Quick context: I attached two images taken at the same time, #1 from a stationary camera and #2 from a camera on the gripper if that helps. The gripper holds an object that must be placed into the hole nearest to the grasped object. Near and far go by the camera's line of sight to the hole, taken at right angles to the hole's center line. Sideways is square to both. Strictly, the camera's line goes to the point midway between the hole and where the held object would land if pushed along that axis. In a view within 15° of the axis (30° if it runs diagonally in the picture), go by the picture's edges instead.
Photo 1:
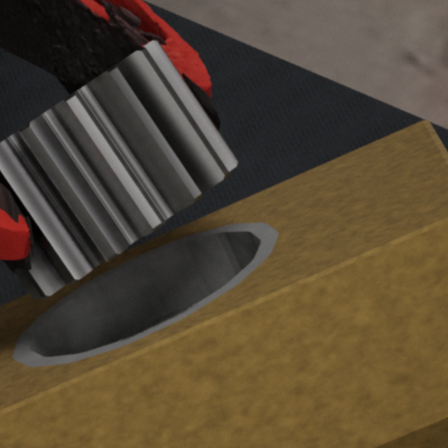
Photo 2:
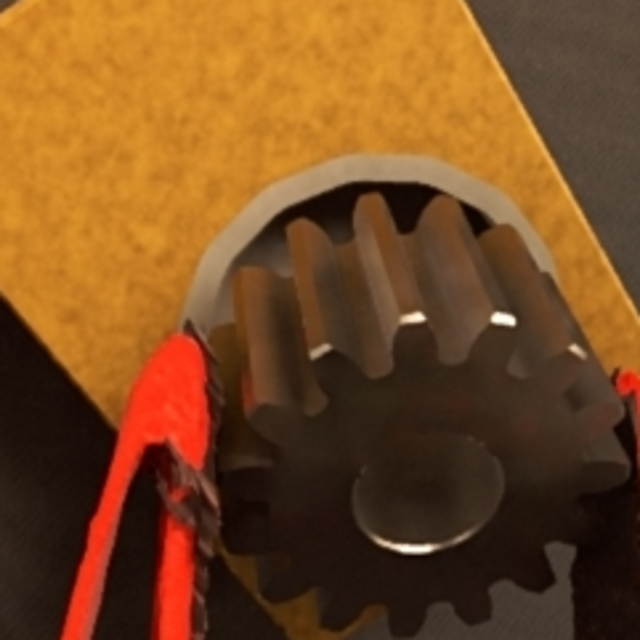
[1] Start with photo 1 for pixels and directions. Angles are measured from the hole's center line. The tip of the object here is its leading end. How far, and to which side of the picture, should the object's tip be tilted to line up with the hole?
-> 8° to the left
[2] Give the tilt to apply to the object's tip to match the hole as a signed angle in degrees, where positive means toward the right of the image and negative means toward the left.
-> -8°
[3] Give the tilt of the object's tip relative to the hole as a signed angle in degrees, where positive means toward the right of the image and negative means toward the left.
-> +8°
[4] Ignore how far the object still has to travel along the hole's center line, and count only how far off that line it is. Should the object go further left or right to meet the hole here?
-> left
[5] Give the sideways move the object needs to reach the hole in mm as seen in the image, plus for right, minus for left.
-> -3.4 mm
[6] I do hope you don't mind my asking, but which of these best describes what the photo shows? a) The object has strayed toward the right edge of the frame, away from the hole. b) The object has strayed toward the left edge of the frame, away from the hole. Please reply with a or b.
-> a
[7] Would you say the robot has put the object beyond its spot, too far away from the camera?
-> No
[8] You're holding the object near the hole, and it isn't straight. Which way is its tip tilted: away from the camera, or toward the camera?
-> toward
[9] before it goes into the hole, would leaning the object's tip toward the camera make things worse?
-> yes
